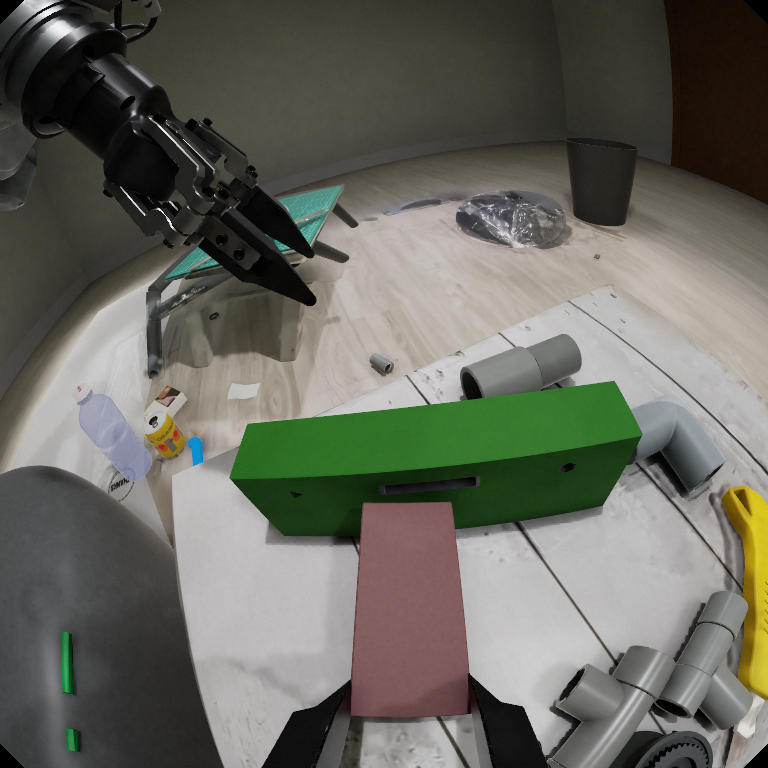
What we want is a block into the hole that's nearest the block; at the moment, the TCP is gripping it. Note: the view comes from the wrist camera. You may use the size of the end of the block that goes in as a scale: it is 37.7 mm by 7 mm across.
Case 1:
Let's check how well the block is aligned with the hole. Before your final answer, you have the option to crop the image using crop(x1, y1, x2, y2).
crop(170, 398, 540, 768)
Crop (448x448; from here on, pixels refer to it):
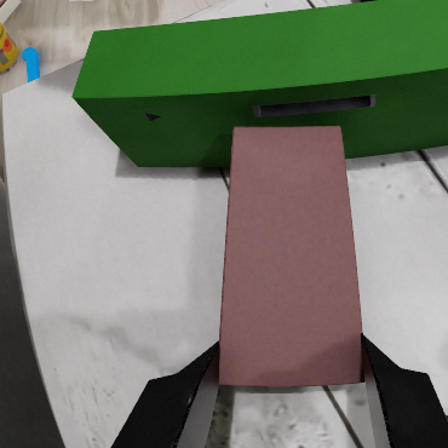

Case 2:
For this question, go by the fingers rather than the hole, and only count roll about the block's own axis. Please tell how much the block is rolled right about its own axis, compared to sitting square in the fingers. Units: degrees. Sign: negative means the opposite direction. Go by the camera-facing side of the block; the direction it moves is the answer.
7

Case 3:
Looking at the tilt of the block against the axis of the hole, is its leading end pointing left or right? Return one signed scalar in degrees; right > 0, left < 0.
-1

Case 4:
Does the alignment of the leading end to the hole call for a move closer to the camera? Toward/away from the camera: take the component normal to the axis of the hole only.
Yes

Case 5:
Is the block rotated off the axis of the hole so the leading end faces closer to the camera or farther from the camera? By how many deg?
4° closer

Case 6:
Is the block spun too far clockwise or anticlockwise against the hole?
clockwise

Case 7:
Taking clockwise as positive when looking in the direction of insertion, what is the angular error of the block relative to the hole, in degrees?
12°

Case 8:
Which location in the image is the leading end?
x=286, y=129

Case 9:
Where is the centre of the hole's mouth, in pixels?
x=314, y=107

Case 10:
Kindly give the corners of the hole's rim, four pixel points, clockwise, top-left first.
x=255, y=106, x=370, y=95, x=370, y=106, x=260, y=117

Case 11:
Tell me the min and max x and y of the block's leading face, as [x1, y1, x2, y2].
[233, 124, 341, 133]

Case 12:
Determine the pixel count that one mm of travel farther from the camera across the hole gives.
1.5

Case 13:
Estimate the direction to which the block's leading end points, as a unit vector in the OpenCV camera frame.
[0.01, -0.74, 0.68]

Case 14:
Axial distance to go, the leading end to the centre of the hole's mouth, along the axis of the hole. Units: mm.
5.7 mm

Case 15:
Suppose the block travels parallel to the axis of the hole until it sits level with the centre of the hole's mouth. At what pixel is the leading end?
x=286, y=115

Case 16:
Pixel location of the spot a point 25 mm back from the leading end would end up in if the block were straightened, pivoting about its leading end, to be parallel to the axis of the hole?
x=287, y=199

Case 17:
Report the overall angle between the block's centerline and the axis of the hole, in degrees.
4
